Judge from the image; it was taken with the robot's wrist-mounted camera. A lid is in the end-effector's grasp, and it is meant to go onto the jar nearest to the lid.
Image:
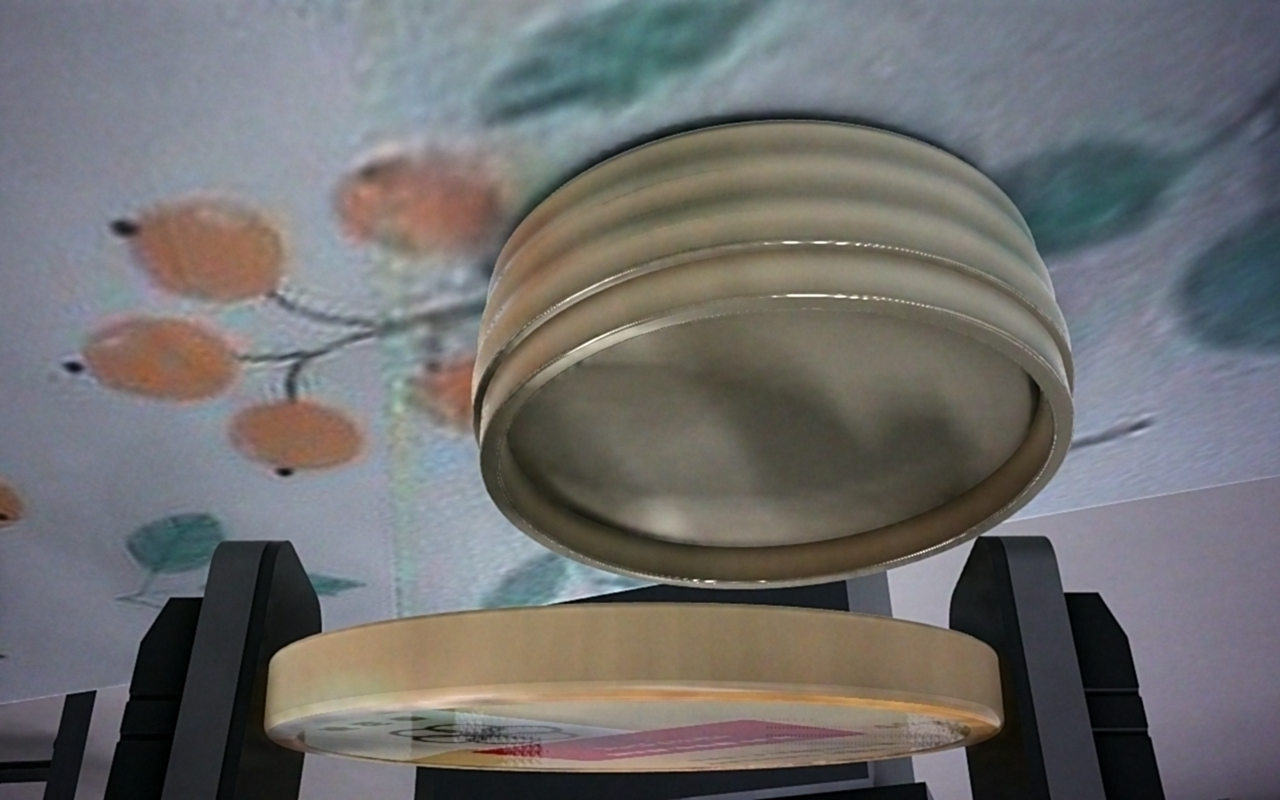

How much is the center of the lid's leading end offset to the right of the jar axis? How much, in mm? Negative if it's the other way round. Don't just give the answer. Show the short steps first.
Leading end at (634, 672), jar at (772, 470)
Gap along the axis ≈ 28.1 mm
Pushed straight on, it lands at (629, 443)
Its miss has a component of 141.4 px to the left
Scale that way ≈ 8.33 px/mm
Offset = 141.4 / 8.33 = 17.0 mm
Answer: -17.0

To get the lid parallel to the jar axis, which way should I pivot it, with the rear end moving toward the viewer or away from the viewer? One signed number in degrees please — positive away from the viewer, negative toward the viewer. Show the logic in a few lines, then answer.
If it were straight, the lid would be seen about 70° from end-on
It's seen about 82° from end-on
Its rear end leans 82 - 70 = 12° away from the viewer, so its leading end points toward the viewer
Answer: -12

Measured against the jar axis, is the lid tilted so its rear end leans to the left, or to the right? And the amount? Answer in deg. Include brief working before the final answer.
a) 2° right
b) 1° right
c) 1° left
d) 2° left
Leading end at (634, 672)
10 mm back along its center line: (635, 770)
If it were straight, that would be at (636, 766)
The difference has a component of 2.6 px to the left
At about 9.73 px/mm, that's 2.6 / 9.73 = 0.3 mm
Its rear end leans asin(0.3 / 10) = 2° that way, so its leading end points to the right
Answer: d

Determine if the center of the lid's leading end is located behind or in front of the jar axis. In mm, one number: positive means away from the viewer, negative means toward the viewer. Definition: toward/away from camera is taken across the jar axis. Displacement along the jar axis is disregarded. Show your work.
Leading end at (634, 672), jar at (772, 470)
Gap along the axis ≈ 28.1 mm
Pushed straight on, it lands at (629, 443)
Its miss has a component of 34.9 px toward the viewer
Scale that way ≈ 4.1 px/mm
Offset = 34.9 / 4.1 = 8.5 mm
Answer: -8.5

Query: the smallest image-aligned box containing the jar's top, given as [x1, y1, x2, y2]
[478, 294, 1073, 590]

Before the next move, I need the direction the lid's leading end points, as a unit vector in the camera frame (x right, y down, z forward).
[-0.01, -0.94, 0.35]

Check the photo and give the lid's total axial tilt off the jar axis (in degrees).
12°
